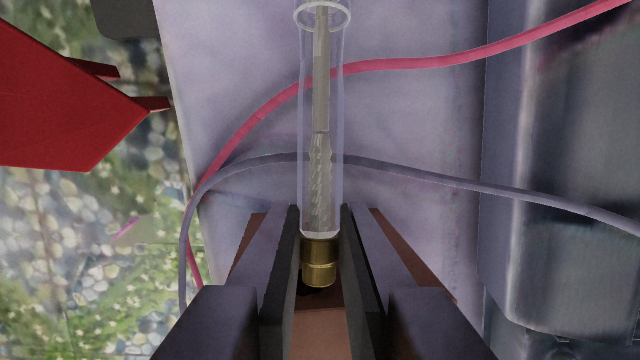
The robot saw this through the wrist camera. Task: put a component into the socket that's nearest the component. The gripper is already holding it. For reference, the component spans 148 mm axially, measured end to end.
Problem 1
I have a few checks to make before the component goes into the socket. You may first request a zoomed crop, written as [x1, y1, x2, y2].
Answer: [200, 110, 450, 360]
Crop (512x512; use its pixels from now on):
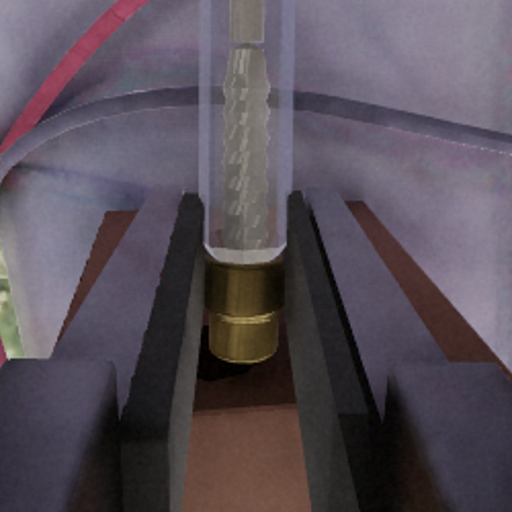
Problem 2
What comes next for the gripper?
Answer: Tilt the component's tail end 10° closer to the camera, pivoting on its leading end. Move the component 3.9 mm left and 4.8 mm farther from the camera. Then guide it straight in.
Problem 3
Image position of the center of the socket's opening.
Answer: [214, 350]
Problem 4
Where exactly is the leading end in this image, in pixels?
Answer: [243, 352]
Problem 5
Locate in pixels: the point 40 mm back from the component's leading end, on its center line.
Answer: [246, 51]
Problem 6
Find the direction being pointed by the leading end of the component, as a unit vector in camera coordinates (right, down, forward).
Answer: [-0.01, 1.00, 0.07]
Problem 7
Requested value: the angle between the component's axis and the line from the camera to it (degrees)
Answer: 65°
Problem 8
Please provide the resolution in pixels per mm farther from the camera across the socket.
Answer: 4.3
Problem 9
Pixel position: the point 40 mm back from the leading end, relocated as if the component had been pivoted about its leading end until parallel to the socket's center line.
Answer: [241, 51]
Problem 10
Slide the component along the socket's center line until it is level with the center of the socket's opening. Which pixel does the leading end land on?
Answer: [243, 371]
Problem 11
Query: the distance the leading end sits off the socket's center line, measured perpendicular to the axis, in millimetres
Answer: 6.2 mm
